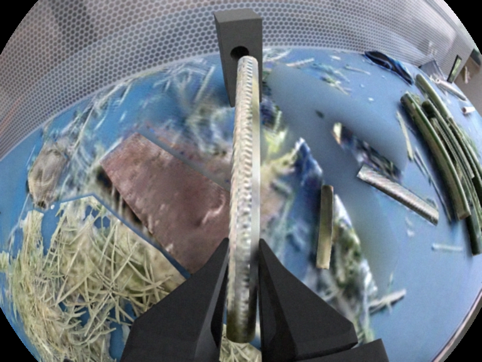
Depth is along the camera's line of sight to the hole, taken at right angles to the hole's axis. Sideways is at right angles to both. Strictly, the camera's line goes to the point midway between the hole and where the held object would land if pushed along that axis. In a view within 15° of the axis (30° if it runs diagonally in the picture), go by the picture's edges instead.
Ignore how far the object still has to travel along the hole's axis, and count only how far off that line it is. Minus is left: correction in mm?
-3 mm
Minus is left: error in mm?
3 mm
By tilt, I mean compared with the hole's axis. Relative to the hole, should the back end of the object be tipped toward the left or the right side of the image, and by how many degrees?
Toward the right side, 17 degrees
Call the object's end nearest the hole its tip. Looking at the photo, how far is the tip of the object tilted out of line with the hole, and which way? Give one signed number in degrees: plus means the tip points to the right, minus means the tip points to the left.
17°
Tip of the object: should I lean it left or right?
Left.
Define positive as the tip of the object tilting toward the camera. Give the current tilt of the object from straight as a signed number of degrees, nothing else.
5
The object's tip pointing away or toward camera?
toward
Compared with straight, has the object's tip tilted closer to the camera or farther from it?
Closer to the camera.
